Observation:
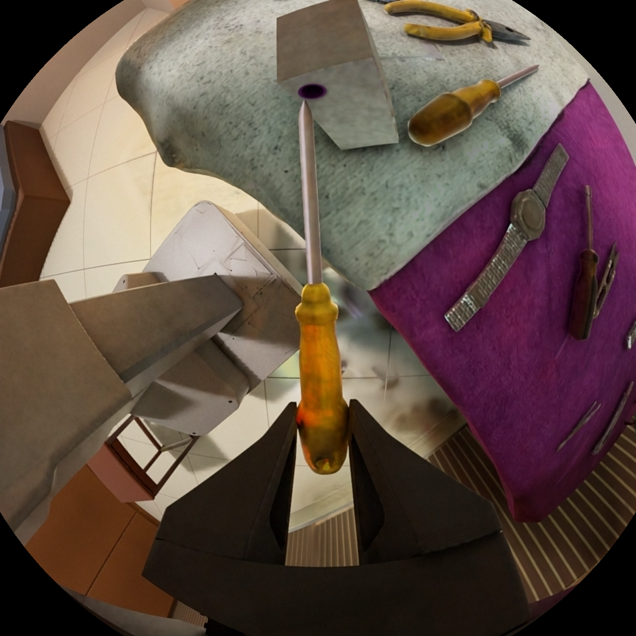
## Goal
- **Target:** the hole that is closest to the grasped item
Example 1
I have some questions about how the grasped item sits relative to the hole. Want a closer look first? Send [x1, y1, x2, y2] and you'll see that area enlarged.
[240, 70, 340, 170]
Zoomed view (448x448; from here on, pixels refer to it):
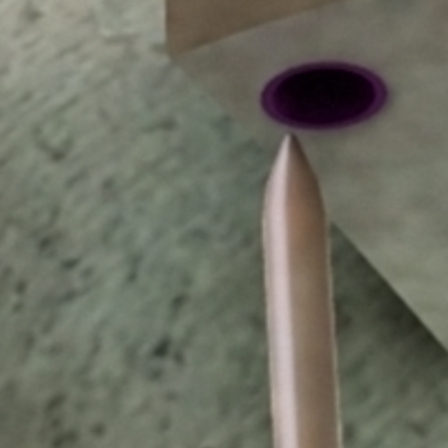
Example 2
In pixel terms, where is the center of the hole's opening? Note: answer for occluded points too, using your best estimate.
(323, 97)
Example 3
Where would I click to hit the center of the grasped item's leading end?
(290, 137)
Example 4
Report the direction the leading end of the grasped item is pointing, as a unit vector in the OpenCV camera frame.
[-0.05, -0.96, -0.29]
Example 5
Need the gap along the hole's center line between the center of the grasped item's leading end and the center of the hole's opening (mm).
4.1 mm
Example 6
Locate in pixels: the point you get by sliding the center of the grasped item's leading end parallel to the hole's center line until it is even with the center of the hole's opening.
(287, 101)
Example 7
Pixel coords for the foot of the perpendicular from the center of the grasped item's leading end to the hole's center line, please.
(327, 132)
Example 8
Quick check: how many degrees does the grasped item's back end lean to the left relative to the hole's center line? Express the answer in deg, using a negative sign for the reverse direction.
+1
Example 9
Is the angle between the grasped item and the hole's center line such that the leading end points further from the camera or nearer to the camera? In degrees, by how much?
Nearer, 4°
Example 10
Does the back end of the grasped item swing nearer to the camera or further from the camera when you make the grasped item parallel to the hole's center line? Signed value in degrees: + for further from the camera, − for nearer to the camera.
-4
